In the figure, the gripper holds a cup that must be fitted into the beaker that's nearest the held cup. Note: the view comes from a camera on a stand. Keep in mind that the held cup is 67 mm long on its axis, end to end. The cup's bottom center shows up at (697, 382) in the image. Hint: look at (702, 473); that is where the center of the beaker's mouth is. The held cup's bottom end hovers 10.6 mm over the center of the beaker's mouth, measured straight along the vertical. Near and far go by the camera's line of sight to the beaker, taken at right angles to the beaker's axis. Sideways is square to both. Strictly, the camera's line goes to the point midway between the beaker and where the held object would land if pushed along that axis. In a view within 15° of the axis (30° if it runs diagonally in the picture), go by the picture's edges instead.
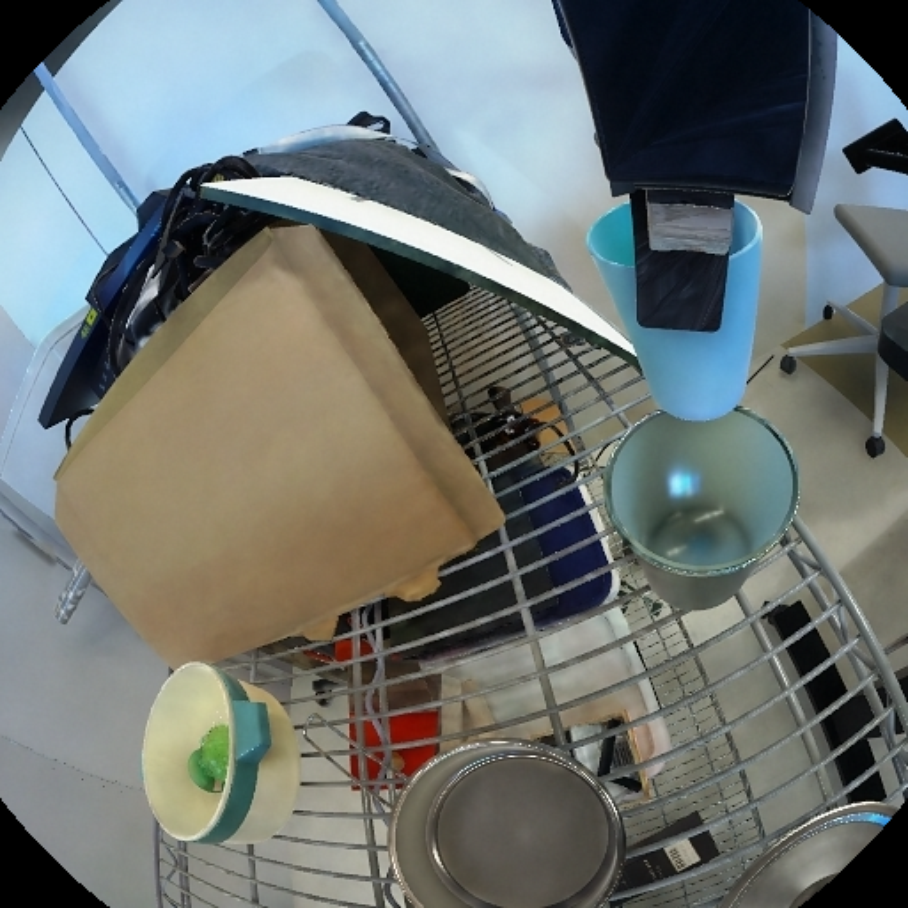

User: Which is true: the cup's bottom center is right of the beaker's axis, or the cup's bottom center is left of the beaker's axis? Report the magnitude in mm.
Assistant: 0.9 mm left
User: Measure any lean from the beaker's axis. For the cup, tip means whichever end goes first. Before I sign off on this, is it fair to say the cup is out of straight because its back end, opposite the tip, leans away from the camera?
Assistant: No
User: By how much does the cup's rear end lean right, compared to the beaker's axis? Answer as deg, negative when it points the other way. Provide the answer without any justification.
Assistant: 1
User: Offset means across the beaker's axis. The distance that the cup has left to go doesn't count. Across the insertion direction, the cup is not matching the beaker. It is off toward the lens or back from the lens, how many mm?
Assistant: Back from the lens, 35.7 mm.
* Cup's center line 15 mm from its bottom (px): (695, 353)
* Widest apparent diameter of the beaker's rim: 191 px
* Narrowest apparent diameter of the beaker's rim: 167 px
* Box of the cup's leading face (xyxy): [649, 348, 745, 422]
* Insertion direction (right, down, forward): [0.46, 0.63, 0.63]
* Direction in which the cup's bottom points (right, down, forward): [0.48, 0.55, 0.68]
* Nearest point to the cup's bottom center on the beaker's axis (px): (702, 454)
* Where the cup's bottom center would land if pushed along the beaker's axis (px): (698, 402)
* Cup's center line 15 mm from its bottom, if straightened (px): (694, 351)
